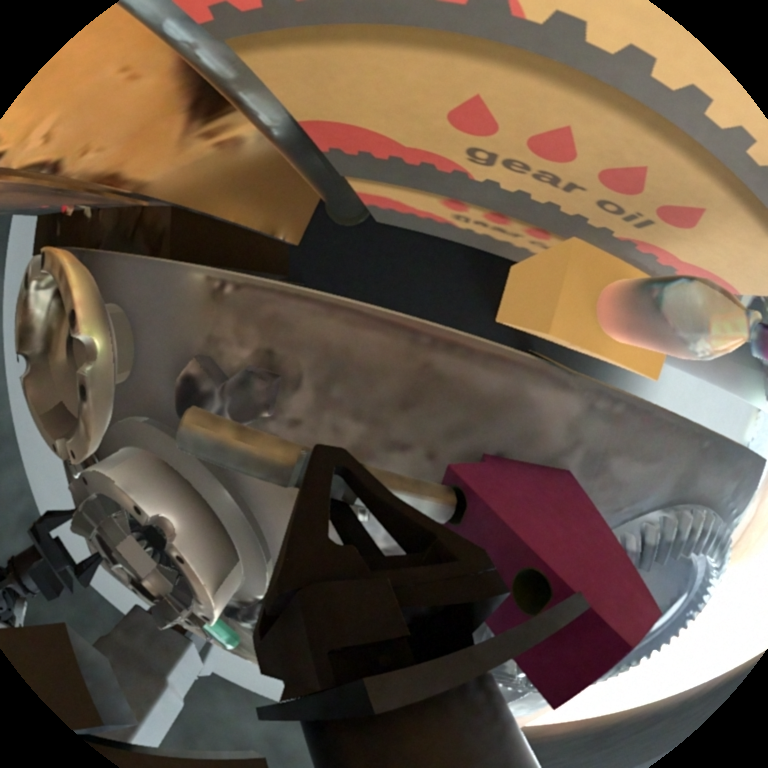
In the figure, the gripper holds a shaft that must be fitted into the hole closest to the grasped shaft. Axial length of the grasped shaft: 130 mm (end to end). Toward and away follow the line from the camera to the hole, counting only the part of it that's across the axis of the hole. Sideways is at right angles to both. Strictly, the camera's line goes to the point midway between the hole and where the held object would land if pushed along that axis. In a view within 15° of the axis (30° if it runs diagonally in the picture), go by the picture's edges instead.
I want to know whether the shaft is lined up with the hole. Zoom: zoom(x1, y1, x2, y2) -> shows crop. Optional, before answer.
zoom(300, 380, 530, 610)
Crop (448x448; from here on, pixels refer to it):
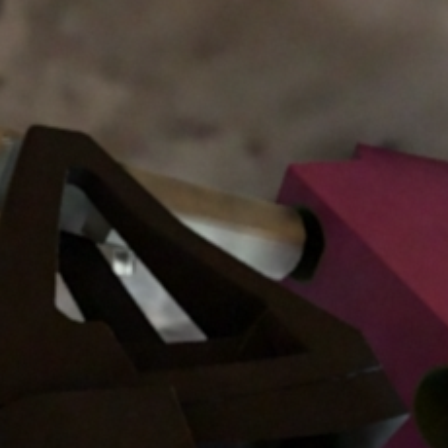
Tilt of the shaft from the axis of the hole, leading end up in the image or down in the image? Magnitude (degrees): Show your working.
Leading end at (284, 244)
50 mm back along its center line: (109, 203)
If it were straight, that would be at (104, 259)
The difference has a component of 55.5 px up in the image
At about 4.26 px/mm, that's 55.5 / 4.26 = 13.0 mm
Its back end leans asin(13.0 / 50) = 15° that way, so its leading end points down in the image
Answer: down, 15°
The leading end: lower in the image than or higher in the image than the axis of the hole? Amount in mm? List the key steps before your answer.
Leading end at (284, 244), hole at (300, 244)
Gap along the axis ≈ 3.6 mm
Pushed straight in, it lands at (295, 243)
Its miss has a component of 1.8 px up in the image
Scale that way ≈ 3.67 px/mm
Offset = 1.8 / 3.67 = 0.5 mm
Answer: higher, 0.5 mm
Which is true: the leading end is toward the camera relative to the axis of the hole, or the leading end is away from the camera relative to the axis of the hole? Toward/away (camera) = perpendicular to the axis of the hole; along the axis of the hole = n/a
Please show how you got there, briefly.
Leading end at (284, 244), hole at (300, 244)
Gap along the axis ≈ 3.6 mm
Pushed straight in, it lands at (295, 243)
Its miss has a component of 4.5 px away from the camera
Scale that way ≈ 2.21 px/mm
Offset = 4.5 / 2.21 = 2.0 mm
Answer: away
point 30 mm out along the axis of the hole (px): (200, 255)
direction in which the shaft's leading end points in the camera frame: [0.89, 0.34, 0.30]
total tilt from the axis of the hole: 15°
